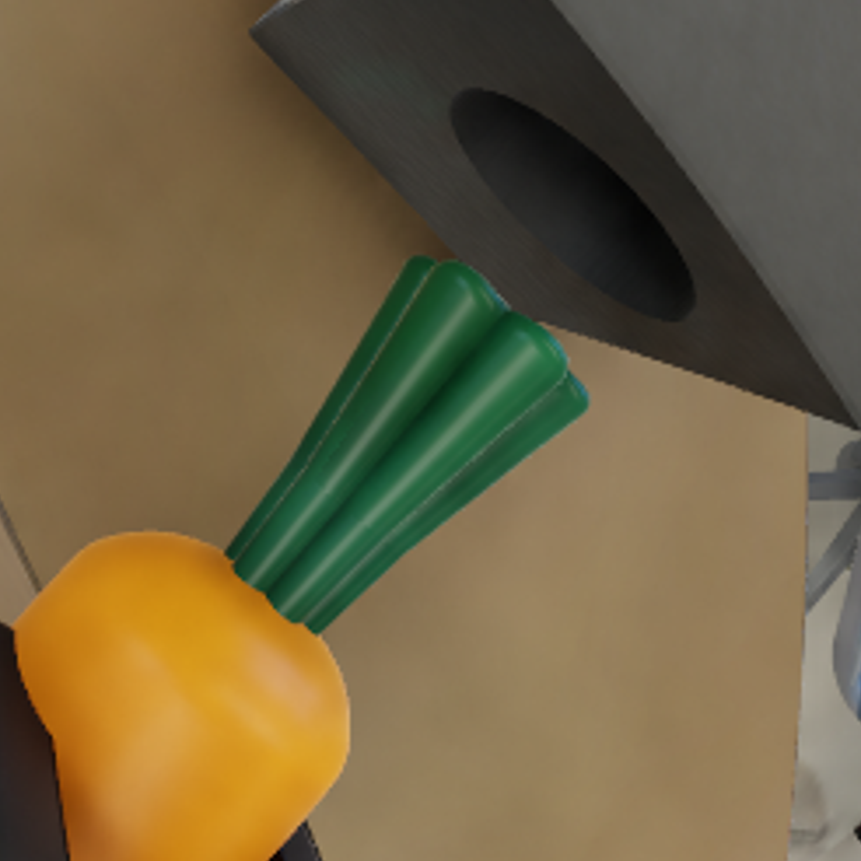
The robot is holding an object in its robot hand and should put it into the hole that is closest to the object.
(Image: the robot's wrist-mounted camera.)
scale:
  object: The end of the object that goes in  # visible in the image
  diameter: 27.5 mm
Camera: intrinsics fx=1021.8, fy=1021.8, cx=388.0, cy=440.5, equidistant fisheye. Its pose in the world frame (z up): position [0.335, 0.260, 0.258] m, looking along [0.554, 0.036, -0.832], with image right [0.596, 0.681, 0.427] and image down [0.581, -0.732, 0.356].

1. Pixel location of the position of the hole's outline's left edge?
[450, 102]
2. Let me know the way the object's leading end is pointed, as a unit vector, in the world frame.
[-0.02, 1.00, -0.02]
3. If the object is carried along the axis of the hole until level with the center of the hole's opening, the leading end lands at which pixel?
[600, 221]
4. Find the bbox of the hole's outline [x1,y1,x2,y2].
[449, 88, 695, 321]
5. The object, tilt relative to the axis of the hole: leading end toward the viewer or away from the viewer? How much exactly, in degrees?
0°
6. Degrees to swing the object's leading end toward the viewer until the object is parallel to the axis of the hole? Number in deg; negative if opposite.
0
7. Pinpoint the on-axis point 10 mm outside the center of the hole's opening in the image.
[497, 285]
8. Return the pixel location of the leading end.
[510, 318]
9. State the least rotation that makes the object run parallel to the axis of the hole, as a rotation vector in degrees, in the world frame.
[1, 0, -1]
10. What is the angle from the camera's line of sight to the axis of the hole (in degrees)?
72°
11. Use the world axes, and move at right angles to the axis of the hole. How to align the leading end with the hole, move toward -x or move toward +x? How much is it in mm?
-x, 0.4 mm
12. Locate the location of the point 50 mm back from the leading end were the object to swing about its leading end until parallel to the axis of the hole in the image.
[123, 734]
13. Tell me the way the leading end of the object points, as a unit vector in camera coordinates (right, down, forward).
[0.66, -0.75, 0.04]
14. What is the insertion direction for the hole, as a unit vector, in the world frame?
[0.00, 1.00, 0.00]
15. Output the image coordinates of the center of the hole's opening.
[568, 209]
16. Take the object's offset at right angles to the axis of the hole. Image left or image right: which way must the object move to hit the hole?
Image left
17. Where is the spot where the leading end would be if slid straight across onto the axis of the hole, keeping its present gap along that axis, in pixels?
[481, 302]
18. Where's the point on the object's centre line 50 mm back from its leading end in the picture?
[136, 747]
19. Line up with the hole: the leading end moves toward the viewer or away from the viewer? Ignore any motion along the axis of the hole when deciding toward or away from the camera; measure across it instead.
Away
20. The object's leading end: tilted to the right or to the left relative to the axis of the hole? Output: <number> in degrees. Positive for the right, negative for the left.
-2
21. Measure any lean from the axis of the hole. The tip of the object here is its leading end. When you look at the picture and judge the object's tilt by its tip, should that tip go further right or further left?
The tip should go further right.
